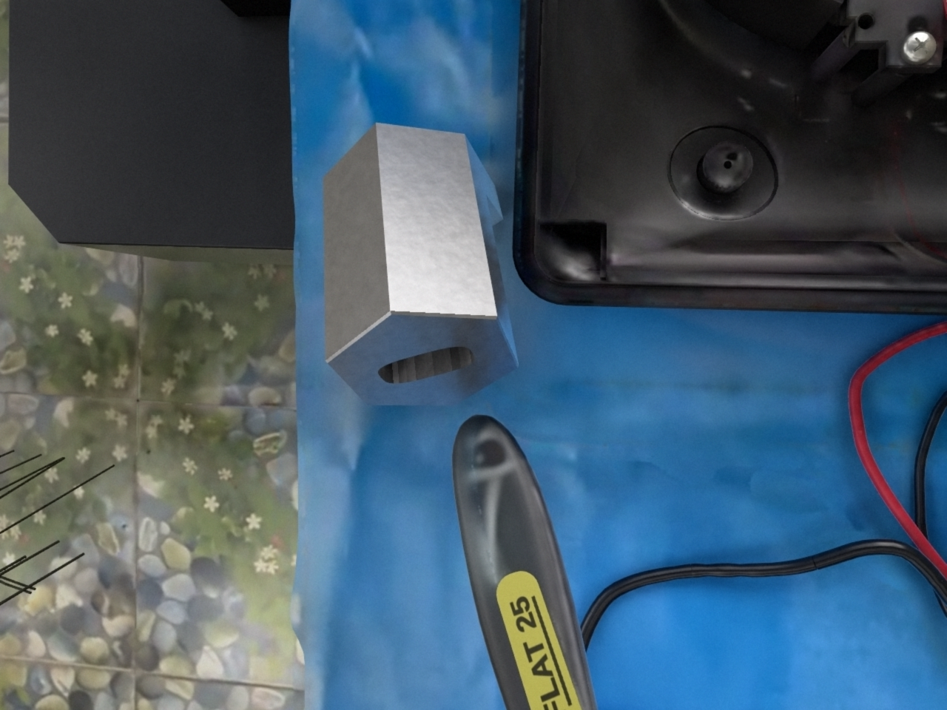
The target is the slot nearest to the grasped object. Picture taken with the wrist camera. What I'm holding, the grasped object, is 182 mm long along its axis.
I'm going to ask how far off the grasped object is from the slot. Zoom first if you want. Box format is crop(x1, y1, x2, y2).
crop(200, 160, 750, 710)
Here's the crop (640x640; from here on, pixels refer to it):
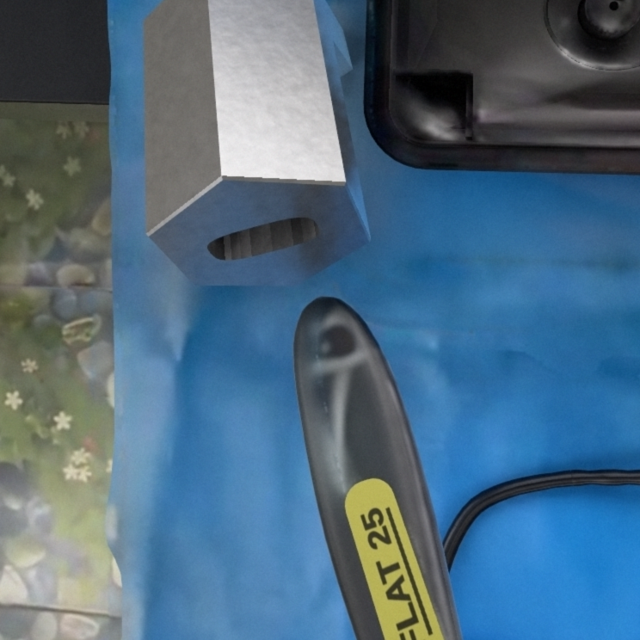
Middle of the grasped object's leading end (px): (320, 298)
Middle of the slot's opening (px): (263, 239)
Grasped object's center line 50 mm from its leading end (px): (385, 544)
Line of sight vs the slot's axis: 59 degrees
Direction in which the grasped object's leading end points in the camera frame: [-0.23, -0.82, 0.52]
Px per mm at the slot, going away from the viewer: 2.7
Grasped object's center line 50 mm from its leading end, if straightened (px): (356, 550)
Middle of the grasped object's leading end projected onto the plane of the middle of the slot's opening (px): (317, 284)

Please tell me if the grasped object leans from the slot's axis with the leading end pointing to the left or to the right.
Left

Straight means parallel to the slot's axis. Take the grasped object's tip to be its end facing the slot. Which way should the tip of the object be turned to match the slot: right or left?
Right

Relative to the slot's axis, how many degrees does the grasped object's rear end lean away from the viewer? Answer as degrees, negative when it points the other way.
-1

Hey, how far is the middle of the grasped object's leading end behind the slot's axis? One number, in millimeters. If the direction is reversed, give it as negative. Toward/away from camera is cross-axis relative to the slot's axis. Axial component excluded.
21

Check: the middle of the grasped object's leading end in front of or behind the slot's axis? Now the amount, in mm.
Behind, 21 mm
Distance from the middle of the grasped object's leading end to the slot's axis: 23 mm
